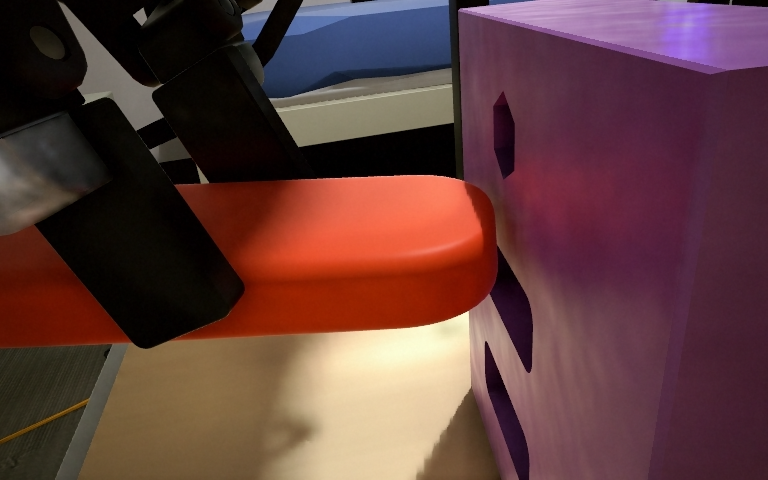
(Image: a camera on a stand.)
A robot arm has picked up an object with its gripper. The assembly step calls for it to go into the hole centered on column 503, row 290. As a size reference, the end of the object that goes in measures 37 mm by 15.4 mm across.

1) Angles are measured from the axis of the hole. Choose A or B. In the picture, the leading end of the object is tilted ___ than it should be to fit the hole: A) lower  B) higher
A
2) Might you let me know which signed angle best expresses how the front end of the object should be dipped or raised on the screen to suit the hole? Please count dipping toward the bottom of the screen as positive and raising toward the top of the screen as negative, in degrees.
-5°
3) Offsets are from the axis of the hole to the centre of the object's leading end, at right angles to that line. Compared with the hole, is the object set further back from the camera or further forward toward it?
Further forward
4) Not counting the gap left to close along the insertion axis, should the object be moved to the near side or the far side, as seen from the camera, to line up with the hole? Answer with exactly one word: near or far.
far
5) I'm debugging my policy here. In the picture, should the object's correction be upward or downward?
Downward
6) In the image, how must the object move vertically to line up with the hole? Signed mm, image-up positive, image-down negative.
-10.2 mm
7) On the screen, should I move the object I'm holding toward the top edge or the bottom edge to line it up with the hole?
bottom
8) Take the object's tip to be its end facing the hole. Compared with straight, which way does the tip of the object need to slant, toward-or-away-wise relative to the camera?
Away from the camera
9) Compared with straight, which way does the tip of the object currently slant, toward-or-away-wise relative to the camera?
Toward the camera
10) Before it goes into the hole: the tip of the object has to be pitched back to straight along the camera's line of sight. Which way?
Away from the lens
